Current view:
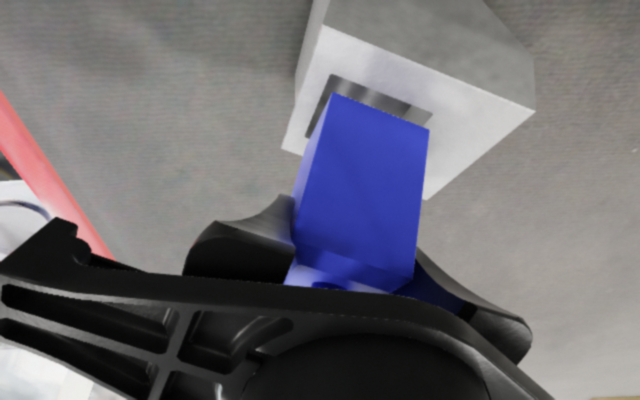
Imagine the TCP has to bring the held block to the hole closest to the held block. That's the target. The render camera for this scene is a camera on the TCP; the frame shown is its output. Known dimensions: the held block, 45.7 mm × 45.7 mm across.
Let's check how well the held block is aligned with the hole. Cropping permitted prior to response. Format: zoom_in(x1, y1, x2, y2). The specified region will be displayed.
zoom_in(240, 0, 550, 310)
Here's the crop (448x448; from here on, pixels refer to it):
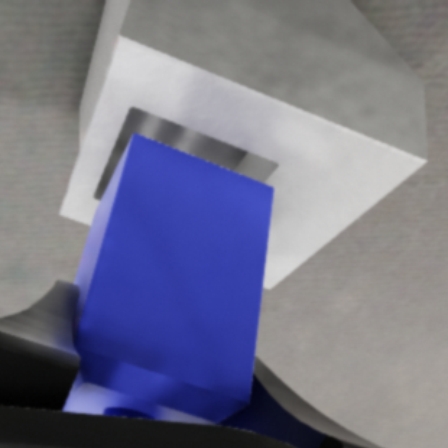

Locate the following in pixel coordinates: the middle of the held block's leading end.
(177, 197)

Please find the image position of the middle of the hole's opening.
(177, 182)

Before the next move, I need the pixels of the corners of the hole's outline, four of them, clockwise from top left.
(130, 105), (280, 164), (213, 241), (92, 197)

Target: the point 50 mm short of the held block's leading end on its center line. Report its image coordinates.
(148, 333)

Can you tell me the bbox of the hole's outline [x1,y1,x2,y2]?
[92, 105, 280, 241]

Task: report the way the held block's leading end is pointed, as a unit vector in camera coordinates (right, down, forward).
[0.22, -0.86, 0.46]

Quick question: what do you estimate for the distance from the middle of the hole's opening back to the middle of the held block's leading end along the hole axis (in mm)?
3.5 mm

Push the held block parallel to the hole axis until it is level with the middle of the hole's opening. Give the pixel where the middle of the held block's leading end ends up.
(179, 189)

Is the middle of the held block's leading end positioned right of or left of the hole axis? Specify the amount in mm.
Right, 1.2 mm

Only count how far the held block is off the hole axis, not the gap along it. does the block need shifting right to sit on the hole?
no

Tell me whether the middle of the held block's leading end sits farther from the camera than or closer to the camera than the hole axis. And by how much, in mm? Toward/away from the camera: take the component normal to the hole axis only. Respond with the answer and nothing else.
Farther, 3.2 mm

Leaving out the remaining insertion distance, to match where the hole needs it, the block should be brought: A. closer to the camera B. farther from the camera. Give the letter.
A

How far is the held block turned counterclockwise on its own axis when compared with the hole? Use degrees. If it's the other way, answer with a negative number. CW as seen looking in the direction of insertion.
-1

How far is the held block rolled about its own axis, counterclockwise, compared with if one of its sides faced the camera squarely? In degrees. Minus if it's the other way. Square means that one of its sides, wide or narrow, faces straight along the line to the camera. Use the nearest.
-15

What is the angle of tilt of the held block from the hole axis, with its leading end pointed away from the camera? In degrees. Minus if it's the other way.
-1

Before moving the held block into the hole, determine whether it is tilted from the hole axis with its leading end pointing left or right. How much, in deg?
0°

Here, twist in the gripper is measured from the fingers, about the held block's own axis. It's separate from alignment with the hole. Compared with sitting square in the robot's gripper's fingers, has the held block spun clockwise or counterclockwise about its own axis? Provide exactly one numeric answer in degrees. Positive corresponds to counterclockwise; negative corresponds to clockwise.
-1
